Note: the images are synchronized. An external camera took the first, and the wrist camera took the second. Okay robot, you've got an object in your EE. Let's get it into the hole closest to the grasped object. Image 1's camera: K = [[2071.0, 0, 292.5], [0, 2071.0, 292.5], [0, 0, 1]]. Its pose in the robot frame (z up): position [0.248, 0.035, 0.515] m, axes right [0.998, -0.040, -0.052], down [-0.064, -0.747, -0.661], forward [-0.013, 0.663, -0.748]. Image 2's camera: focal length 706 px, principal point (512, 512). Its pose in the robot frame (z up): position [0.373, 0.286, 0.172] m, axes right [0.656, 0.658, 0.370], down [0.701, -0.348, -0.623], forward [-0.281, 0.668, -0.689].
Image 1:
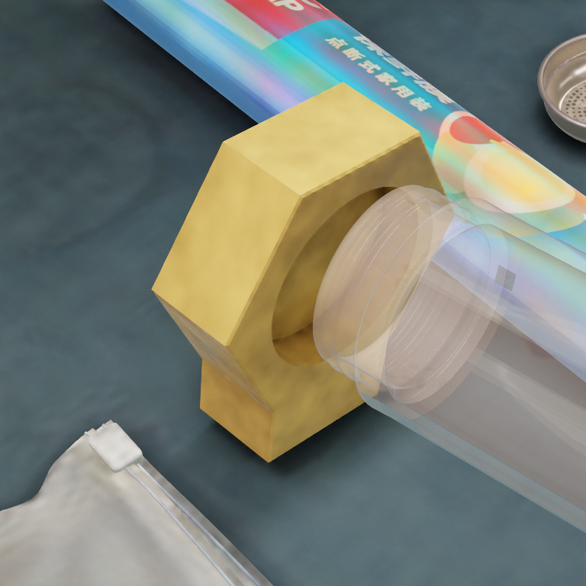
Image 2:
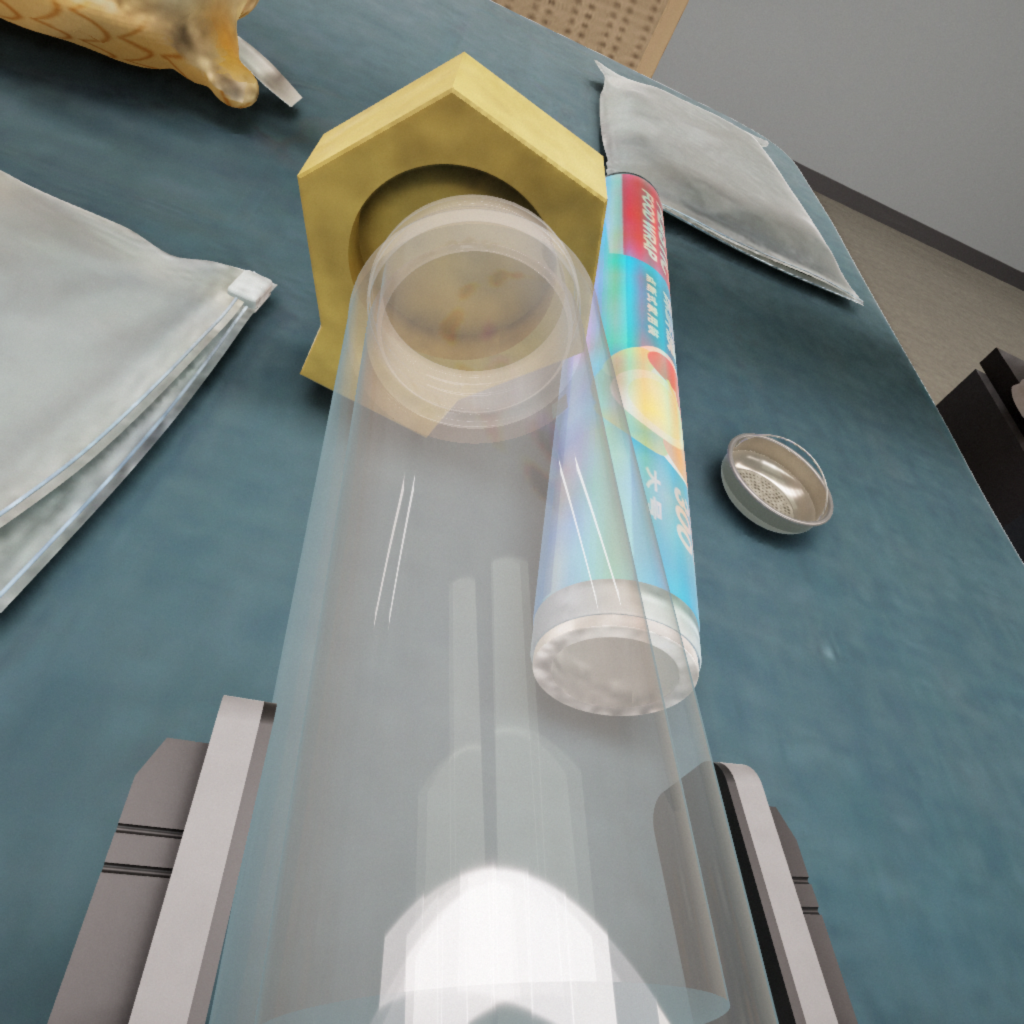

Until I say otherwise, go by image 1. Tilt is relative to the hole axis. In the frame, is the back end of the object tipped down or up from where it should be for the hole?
up
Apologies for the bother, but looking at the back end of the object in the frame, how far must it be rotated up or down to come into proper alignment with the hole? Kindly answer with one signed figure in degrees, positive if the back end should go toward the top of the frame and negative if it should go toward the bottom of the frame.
-6°
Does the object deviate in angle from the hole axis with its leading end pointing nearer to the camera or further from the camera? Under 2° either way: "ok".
ok
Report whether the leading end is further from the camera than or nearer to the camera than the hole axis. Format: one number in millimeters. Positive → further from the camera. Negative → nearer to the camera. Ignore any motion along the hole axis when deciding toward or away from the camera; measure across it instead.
5.4
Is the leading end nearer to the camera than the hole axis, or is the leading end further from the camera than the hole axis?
Further
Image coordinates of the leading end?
(375, 274)
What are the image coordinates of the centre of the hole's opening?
(346, 277)
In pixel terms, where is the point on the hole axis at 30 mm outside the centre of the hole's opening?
(422, 331)
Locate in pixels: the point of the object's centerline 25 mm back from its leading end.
(443, 312)
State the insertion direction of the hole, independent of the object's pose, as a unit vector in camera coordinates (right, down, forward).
[-0.70, -0.51, 0.50]
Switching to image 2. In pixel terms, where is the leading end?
(474, 294)
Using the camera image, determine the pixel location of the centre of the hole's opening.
(452, 272)
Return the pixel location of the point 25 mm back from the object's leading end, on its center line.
(475, 342)
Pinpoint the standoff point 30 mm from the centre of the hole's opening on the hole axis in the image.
(440, 329)
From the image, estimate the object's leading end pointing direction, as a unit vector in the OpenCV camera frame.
[-0.05, -0.73, 0.68]
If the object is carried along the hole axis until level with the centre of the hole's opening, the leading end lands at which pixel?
(475, 286)
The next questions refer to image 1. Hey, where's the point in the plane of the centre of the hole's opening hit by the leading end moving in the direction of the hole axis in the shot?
(365, 267)
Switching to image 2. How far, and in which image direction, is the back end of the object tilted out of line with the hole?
6° to the right
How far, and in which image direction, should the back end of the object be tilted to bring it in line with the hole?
6° to the left
